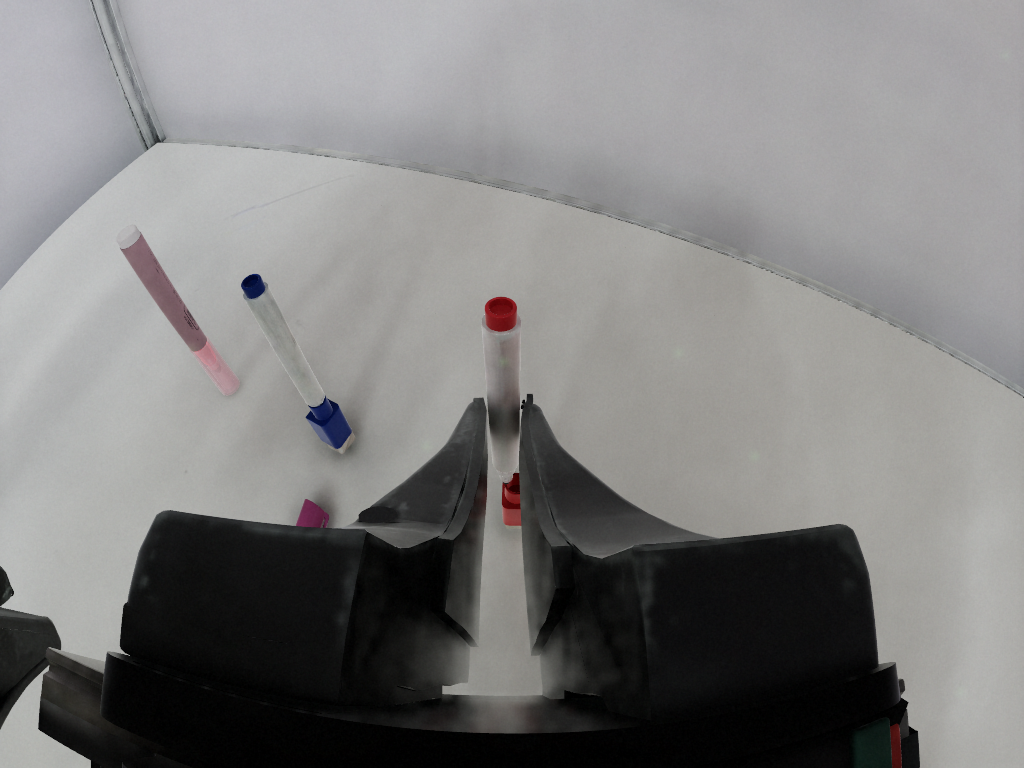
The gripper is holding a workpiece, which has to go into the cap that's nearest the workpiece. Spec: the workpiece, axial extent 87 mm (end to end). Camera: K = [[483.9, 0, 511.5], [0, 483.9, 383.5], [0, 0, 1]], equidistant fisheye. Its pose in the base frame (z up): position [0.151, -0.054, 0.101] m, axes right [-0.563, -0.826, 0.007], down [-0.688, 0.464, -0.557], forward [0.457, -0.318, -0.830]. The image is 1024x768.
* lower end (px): (506, 481)
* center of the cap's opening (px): (516, 483)
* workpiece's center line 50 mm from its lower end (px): (503, 401)
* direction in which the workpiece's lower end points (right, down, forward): [0.01, 0.63, 0.78]
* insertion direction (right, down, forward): [-0.01, 0.56, 0.83]
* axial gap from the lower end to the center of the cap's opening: 1.1 mm
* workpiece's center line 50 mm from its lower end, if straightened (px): (505, 414)
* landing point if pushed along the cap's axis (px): (506, 482)
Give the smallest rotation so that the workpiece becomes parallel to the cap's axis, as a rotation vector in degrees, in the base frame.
[-2, -5, 0]
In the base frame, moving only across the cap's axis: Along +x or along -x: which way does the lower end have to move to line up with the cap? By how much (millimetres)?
-x, 2.3 mm
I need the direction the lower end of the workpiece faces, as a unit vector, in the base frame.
[-0.08, 0.04, -1.00]
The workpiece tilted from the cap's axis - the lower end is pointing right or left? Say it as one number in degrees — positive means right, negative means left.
1
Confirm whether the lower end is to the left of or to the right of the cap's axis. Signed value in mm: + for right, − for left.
-3.8
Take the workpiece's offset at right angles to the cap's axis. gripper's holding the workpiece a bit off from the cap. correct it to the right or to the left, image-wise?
to the right
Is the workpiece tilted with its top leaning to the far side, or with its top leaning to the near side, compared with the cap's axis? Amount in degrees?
far side, 5°
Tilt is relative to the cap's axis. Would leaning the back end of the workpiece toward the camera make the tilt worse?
No
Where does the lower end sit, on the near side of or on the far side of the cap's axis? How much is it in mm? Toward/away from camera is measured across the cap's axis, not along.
far side, 0.1 mm
